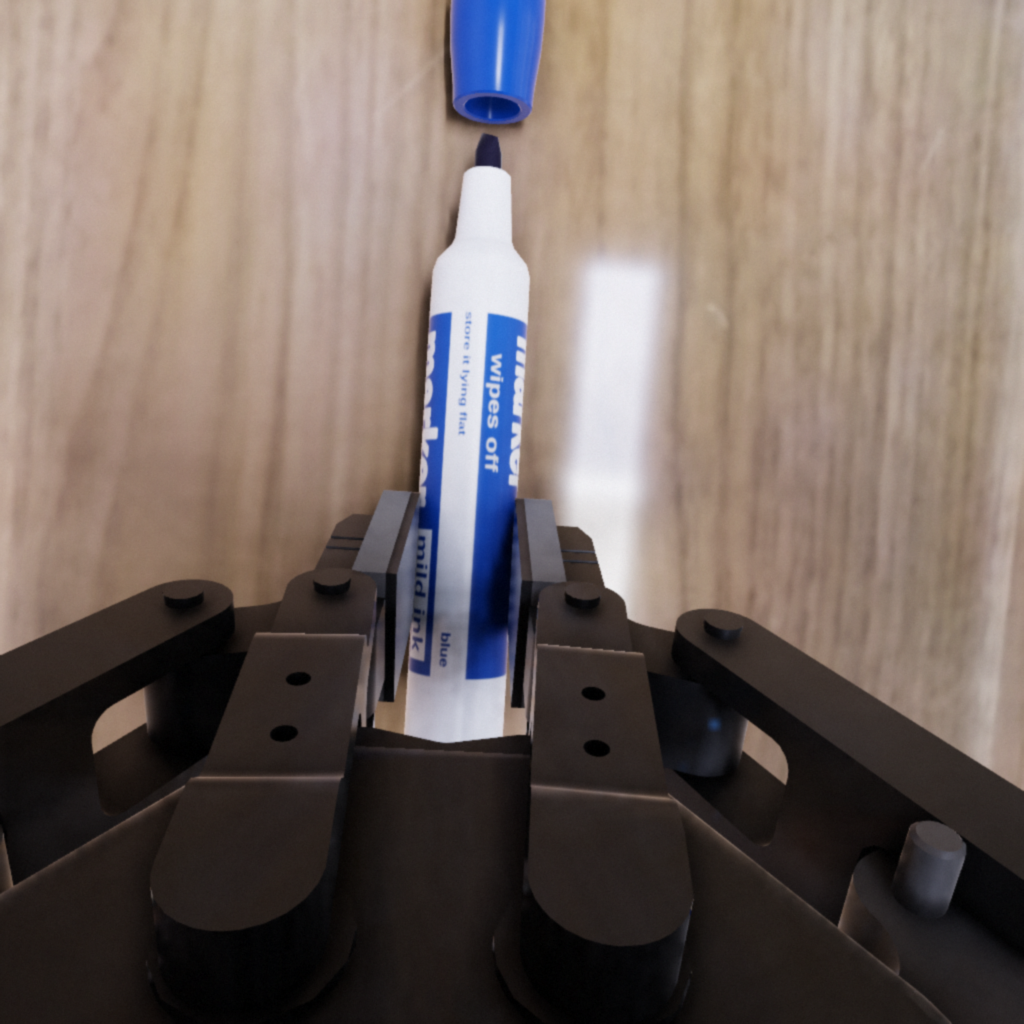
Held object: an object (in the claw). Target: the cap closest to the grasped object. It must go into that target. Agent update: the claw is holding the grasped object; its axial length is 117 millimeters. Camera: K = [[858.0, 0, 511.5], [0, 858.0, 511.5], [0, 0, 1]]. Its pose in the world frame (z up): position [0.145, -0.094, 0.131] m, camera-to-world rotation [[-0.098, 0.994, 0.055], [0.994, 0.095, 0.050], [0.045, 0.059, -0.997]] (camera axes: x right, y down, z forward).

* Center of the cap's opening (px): (492, 109)
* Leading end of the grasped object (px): (487, 130)
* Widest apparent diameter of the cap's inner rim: 55 px
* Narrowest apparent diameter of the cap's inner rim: 22 px
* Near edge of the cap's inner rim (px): (493, 97)
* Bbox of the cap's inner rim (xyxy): [465, 97, 520, 120]
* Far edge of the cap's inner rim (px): (491, 120)
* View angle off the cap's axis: 68°

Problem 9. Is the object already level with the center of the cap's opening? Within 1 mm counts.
No
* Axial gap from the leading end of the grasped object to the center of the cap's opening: 6.2 mm
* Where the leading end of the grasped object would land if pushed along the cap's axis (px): (489, 96)
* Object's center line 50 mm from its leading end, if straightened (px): (472, 399)

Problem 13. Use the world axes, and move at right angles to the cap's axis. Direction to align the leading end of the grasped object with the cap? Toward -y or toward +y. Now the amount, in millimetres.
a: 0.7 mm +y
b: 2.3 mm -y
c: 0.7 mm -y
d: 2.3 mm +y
a

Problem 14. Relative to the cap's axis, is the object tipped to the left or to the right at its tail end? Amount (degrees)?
0°

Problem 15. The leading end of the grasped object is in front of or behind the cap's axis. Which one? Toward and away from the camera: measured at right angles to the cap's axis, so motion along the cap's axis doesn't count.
In front

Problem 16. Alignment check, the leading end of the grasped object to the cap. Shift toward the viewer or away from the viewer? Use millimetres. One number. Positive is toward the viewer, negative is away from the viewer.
-5.8

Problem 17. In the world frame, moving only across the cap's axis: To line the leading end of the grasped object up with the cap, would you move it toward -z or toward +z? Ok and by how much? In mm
-z, 5.8 mm

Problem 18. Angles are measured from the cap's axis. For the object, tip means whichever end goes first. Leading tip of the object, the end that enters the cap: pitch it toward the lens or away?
Toward the lens

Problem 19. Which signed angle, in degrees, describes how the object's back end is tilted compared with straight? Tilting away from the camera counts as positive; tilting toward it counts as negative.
-4°

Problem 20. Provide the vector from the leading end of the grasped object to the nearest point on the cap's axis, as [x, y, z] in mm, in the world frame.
[0.0, 0.7, -5.8]

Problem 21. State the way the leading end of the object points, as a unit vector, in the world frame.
[-1.00, -0.03, -0.06]

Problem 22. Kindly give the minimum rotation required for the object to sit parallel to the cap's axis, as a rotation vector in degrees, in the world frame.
[0, 4, 0]
